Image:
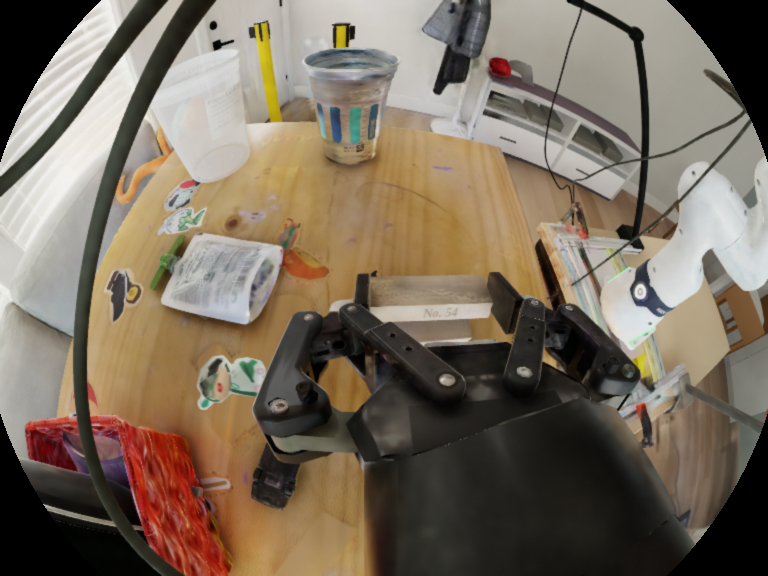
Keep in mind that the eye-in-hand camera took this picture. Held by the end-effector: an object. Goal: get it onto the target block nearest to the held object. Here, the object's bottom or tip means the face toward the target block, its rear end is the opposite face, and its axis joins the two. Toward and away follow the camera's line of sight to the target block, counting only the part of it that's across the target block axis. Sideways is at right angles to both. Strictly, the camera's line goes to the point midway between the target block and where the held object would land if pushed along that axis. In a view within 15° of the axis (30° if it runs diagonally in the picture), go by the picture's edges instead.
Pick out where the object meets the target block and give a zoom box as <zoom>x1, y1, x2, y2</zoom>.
<zoom>310, 210, 540, 440</zoom>
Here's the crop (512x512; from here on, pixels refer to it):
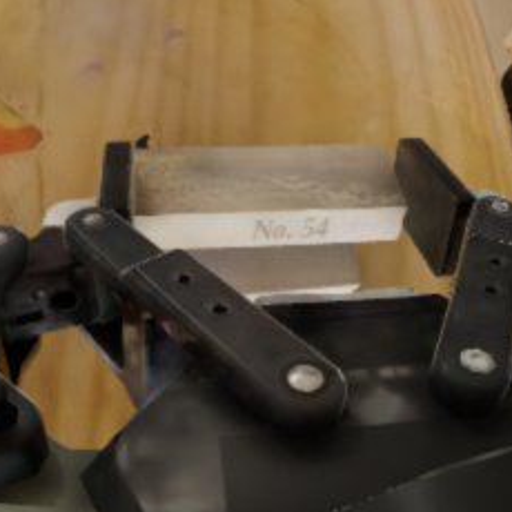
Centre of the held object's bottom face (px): (262, 212)
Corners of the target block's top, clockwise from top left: (112, 224), (347, 211), (363, 285), (117, 305)
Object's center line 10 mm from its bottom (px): (267, 188)
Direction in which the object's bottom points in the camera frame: [-0.02, 0.70, 0.71]
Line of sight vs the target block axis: 23°
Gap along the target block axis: 17 mm
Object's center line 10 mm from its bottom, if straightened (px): (270, 197)
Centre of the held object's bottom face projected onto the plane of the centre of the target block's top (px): (249, 234)

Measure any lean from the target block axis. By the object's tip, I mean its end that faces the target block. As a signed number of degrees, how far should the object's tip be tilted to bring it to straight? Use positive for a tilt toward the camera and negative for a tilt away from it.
-13°

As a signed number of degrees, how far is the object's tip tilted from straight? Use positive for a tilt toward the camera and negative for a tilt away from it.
+13°

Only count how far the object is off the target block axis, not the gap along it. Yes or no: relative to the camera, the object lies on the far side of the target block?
Yes

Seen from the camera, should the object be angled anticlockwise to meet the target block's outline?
Yes

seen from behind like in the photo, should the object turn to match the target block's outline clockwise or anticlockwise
anticlockwise
